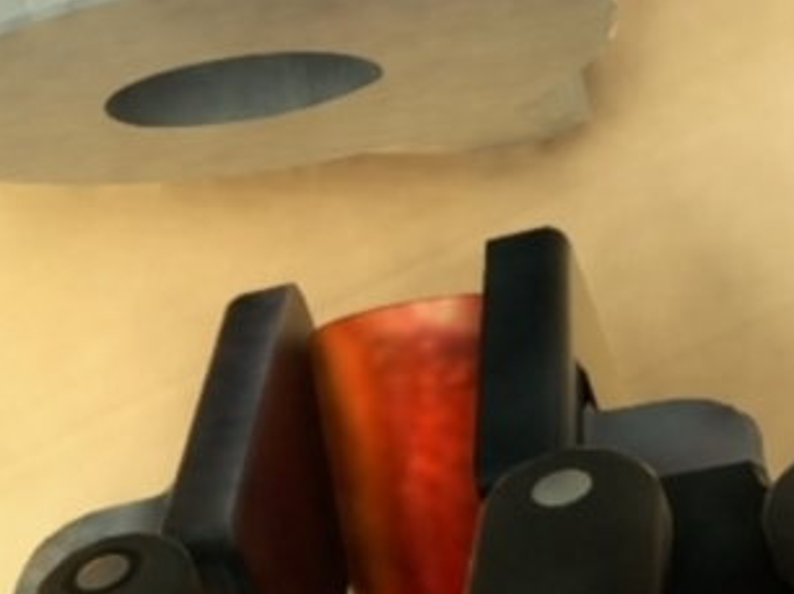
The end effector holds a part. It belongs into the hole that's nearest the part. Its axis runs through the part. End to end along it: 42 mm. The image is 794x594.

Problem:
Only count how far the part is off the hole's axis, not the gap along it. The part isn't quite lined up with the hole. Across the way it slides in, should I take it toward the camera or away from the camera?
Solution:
toward
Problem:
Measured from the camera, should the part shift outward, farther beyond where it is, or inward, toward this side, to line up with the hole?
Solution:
Inward
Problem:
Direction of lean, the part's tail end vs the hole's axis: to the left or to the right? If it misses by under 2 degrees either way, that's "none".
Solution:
none
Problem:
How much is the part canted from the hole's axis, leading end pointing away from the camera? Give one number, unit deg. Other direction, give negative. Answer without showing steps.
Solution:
1
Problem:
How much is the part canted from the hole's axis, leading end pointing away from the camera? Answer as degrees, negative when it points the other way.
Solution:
1
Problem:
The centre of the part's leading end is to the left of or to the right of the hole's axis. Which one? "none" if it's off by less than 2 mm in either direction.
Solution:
Right
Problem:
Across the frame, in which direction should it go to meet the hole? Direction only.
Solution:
left
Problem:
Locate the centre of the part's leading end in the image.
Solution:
[421, 315]
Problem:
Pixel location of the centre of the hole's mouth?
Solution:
[243, 90]
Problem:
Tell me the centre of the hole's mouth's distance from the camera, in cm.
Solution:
19.0 cm
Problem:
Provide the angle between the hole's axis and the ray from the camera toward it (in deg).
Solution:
75 degrees
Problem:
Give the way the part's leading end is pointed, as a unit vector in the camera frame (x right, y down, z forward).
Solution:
[-0.14, -0.96, 0.26]
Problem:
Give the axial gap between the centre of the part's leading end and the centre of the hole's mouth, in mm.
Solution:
20.8 mm
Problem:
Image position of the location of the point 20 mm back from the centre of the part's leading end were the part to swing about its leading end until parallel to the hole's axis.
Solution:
[459, 549]
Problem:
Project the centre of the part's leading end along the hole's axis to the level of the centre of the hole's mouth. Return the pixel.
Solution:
[384, 85]
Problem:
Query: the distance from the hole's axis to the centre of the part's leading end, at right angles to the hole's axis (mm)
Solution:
13.3 mm
